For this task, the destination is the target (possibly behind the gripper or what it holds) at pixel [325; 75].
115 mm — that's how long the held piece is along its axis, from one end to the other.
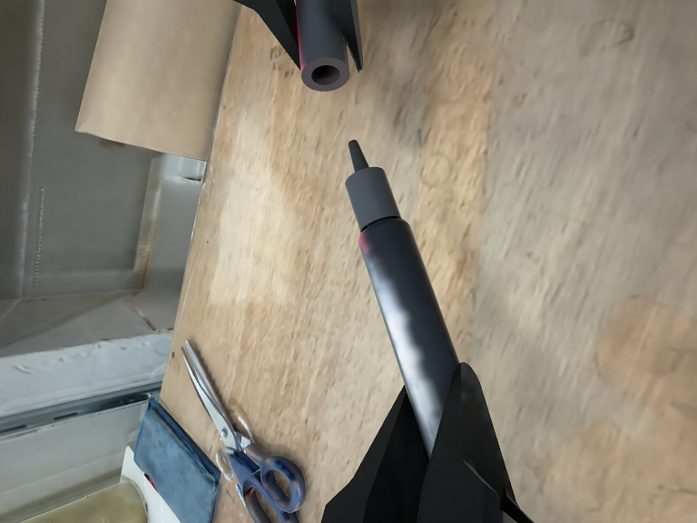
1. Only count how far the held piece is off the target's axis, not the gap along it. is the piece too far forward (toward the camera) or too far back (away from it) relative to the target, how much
too far forward, 4 mm
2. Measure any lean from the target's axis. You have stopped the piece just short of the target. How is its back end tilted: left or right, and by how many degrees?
Right, 11.0°
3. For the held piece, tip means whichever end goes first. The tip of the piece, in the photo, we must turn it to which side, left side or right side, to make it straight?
right
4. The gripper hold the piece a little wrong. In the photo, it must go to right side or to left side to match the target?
Left side
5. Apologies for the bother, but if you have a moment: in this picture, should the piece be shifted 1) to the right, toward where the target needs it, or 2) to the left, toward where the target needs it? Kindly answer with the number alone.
2
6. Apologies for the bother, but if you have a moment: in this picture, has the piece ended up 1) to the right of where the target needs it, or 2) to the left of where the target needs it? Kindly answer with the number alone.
1
